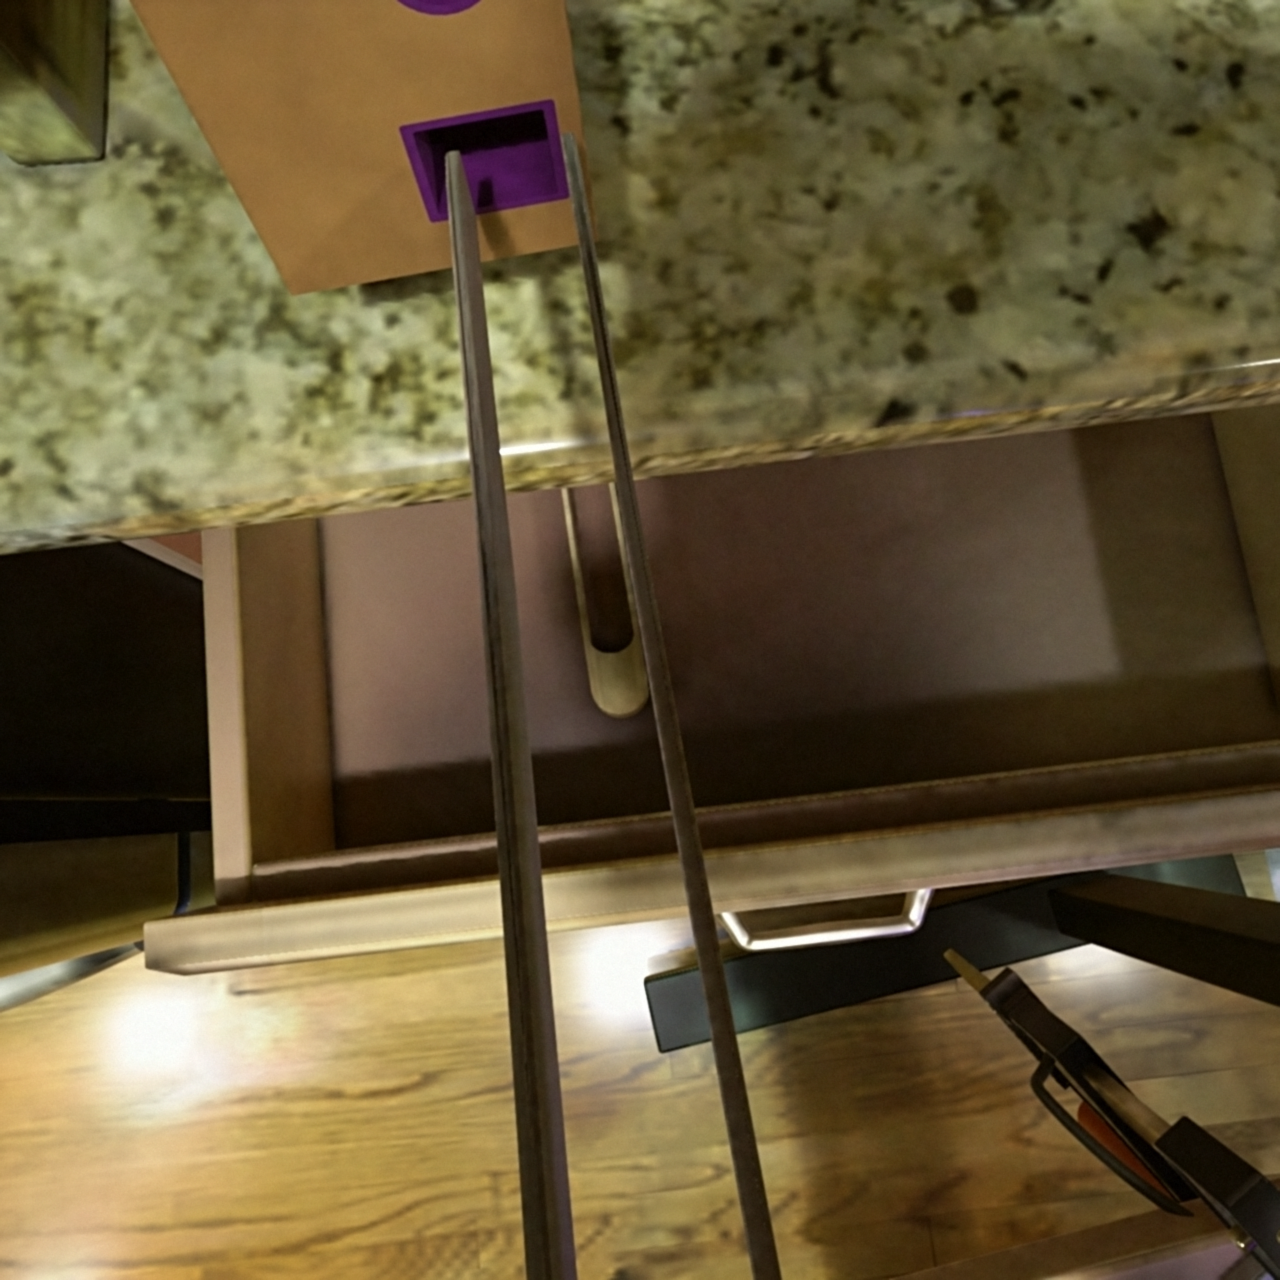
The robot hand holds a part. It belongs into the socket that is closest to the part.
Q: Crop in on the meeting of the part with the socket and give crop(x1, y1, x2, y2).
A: crop(290, 30, 830, 570)
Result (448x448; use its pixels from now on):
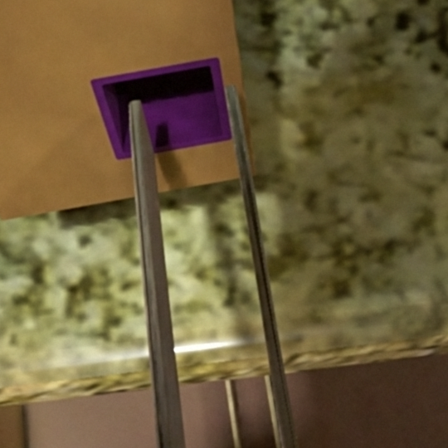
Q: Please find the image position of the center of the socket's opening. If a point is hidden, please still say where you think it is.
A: (164, 111)
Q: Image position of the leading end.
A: (188, 122)
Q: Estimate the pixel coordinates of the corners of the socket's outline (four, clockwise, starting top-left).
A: (101, 84), (210, 65), (222, 135), (123, 153)
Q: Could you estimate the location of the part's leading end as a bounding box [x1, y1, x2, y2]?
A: [128, 81, 243, 160]
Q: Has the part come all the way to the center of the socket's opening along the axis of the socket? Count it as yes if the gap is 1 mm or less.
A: no
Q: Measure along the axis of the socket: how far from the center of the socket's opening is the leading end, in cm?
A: 1.02 cm
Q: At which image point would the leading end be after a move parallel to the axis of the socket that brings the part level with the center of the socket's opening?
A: (183, 93)
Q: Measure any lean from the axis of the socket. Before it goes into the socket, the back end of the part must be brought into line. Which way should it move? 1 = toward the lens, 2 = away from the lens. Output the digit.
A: 2
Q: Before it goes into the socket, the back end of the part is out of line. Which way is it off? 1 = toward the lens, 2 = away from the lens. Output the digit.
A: 1
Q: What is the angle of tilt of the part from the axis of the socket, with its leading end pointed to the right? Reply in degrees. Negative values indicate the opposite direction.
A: 1
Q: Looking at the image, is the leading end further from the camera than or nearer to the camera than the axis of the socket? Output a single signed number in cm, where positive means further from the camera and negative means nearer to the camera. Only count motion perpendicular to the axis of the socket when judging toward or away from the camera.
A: -0.43
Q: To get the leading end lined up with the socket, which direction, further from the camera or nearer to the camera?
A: further
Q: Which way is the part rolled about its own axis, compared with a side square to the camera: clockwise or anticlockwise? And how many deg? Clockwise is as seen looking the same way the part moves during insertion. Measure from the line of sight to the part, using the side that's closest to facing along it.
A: anticlockwise, 4 deg
